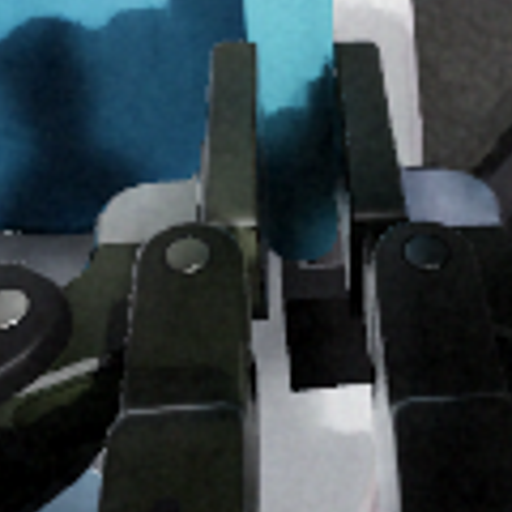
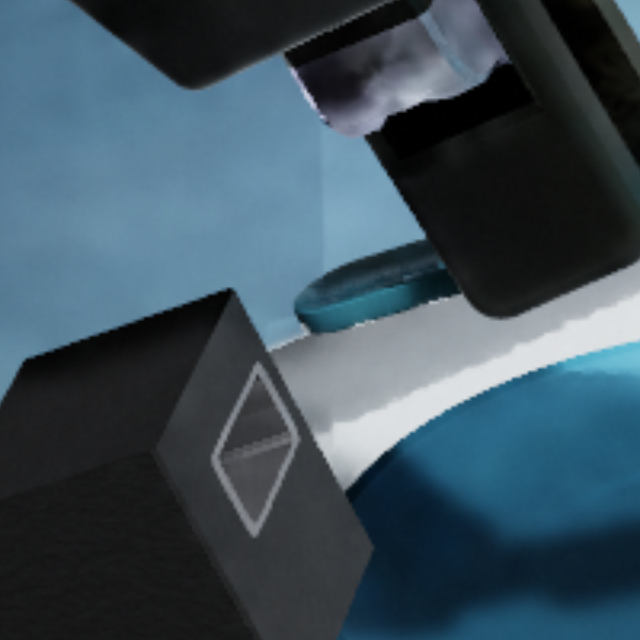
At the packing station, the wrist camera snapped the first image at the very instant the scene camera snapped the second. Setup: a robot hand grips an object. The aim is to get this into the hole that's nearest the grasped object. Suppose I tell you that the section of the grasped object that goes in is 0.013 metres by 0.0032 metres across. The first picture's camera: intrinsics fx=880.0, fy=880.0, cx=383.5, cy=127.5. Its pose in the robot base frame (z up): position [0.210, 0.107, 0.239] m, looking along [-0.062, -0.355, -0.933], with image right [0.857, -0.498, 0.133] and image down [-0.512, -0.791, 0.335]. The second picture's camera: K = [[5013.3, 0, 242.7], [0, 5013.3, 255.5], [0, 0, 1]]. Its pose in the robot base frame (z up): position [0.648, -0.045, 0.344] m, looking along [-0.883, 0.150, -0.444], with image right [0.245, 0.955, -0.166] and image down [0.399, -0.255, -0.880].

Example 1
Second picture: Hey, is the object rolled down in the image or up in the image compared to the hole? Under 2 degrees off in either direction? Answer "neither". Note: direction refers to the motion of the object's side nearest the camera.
up

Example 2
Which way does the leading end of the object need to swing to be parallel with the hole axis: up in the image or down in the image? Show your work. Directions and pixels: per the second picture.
Leading end at (299, 310)
10 mm back along its center line: (381, 284)
If it were straight, that would be at (381, 281)
The difference has a component of 2.9 px down in the image
At about 9.38 px/mm, that's 2.9 / 9.38 = 0.3 mm
Its back end leans asin(0.3 / 10) = 2° that way, so its leading end points up in the image
=> down

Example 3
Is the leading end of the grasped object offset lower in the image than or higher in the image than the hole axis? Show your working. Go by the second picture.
Leading end at (299, 310), hole at (256, 448)
Gap along the axis ≈ 7.5 mm
Pushed straight in, it lands at (239, 330)
Its miss has a component of 117.2 px up in the image
Scale that way ≈ 9.31 px/mm
Offset = 117.2 / 9.31 = 12.6 mm
=> higher

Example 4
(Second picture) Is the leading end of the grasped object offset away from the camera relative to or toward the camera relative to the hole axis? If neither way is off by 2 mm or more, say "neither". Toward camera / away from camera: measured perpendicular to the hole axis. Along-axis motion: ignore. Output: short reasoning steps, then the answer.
The second picture: leading end at (299, 310), hole at (256, 448)
The first picture: leading end at (302, 256), hole at (353, 244)
Let g be the gap along the axis, d the offset away from the second picture's camera, and s the offset downward in the second picture
s ≈ -12.6 mm
In the second picture it looks 9.1 mm out along the axis: 0.91 g + 0.41 d + 0.01 s = 9.1
In the first picture it looks -9.2 mm across the axis (right is positive): -0.95 d + 0.31 s = -9.2
Solving: g = 7.6 mm, d = 5.6 mm
=> away
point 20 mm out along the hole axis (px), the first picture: (351, 165)
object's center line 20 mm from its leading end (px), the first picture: (297, 169)
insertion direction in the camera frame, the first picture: [0.00, 0.79, 0.61]
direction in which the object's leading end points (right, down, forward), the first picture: [-0.01, 0.81, 0.59]
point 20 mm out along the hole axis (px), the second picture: (420, 394)
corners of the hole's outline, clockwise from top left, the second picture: (258, 371), (294, 439), (254, 528), (216, 458)
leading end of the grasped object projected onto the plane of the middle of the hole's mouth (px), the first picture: (304, 285)
